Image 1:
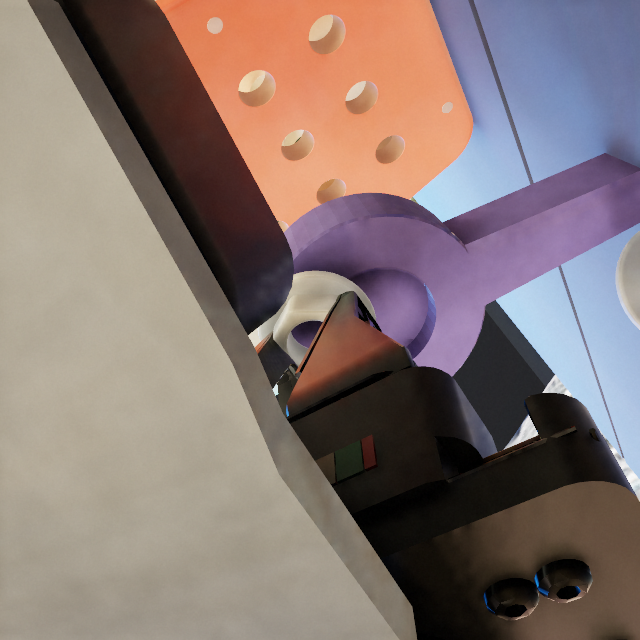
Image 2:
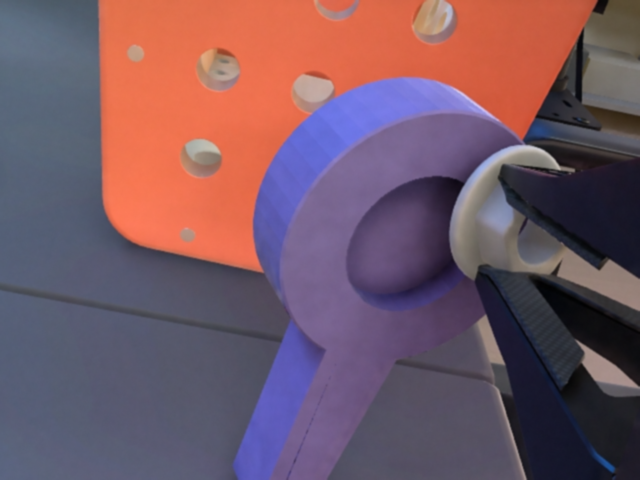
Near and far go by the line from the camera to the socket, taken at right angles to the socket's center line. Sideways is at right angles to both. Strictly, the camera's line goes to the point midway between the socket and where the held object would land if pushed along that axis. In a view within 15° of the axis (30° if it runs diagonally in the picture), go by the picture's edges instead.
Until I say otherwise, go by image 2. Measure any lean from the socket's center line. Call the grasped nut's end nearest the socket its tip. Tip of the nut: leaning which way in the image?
Left
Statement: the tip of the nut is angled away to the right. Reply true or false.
false
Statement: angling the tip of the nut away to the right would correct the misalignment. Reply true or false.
true
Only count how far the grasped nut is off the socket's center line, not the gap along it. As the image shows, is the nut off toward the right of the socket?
Yes
